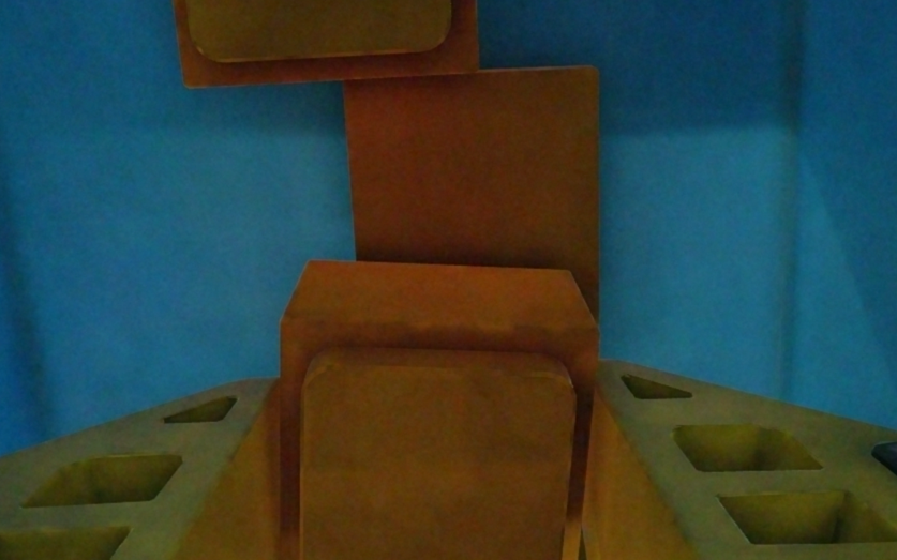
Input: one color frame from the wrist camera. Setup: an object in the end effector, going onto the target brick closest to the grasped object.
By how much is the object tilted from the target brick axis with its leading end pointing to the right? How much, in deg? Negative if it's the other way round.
-1
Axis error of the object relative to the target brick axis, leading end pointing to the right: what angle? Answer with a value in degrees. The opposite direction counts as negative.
-1
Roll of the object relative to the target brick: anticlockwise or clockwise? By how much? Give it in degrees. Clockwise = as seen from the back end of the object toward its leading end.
5 deg clockwise
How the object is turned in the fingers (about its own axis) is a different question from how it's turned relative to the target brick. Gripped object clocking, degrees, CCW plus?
-5°
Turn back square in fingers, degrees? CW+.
-5°
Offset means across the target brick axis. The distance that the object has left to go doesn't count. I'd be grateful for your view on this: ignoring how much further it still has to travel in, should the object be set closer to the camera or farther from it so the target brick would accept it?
closer
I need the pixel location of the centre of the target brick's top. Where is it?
[480, 315]
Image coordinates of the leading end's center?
[434, 385]
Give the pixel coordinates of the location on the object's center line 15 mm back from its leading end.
[434, 447]
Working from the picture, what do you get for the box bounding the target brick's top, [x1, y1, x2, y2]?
[340, 66, 601, 533]
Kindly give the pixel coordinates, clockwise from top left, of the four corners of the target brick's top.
[340, 76], [600, 66], [601, 523], [374, 533]
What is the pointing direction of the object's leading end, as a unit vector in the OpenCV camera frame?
[-0.04, -0.25, 0.97]
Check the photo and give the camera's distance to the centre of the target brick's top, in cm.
11.6 cm
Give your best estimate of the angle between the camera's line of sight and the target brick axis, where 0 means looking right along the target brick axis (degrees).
21
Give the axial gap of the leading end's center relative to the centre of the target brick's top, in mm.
8.6
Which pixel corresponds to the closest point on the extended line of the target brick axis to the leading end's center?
[482, 340]
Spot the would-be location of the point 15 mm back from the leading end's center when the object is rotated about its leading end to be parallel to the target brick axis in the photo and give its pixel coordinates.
[431, 446]
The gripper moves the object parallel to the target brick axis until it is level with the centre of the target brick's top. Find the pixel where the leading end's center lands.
[435, 358]
